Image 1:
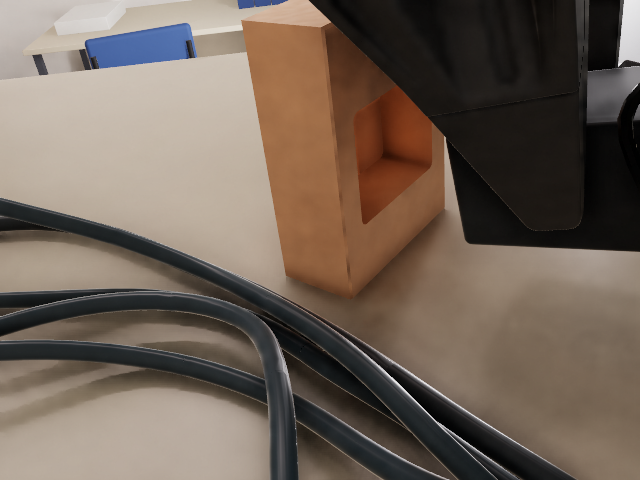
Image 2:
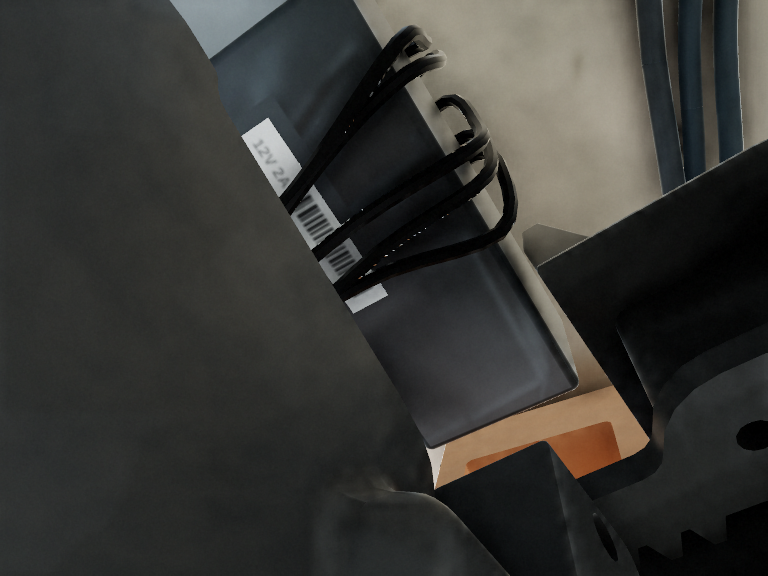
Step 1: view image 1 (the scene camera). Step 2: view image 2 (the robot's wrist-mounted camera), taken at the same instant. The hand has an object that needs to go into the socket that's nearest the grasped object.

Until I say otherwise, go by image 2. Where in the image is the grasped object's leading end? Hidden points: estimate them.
x=499, y=385
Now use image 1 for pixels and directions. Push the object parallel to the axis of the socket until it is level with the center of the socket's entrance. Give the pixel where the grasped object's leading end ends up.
x=396, y=144
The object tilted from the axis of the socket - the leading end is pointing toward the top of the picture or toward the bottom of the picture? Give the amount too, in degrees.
12 degrees down
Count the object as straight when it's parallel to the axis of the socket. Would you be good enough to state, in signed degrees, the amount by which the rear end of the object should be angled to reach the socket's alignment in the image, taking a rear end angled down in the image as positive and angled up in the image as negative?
+12°
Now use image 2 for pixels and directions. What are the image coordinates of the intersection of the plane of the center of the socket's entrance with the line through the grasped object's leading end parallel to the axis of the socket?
x=537, y=474
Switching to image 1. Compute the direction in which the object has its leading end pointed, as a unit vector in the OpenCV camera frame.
[-0.83, -0.04, 0.56]
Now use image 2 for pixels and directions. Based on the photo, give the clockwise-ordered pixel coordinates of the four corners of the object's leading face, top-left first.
x=434, y=381, x=563, y=321, x=583, y=389, x=428, y=455
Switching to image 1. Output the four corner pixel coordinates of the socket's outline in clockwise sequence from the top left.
x=352, y=114, x=430, y=63, x=432, y=166, x=362, y=227
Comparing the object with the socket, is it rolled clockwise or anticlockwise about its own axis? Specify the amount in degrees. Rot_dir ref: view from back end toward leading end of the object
0 degrees
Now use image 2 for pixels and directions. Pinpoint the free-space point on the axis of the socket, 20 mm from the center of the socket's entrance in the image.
x=505, y=401
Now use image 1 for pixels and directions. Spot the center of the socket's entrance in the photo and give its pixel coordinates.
x=397, y=143
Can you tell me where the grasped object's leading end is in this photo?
x=478, y=160
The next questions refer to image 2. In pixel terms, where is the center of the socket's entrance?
x=536, y=474
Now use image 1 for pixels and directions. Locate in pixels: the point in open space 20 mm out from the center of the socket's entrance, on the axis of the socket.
x=463, y=156
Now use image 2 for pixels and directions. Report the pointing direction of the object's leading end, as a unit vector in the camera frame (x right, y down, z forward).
[0.54, 0.79, 0.29]
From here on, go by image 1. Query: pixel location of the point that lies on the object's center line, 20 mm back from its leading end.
x=558, y=157
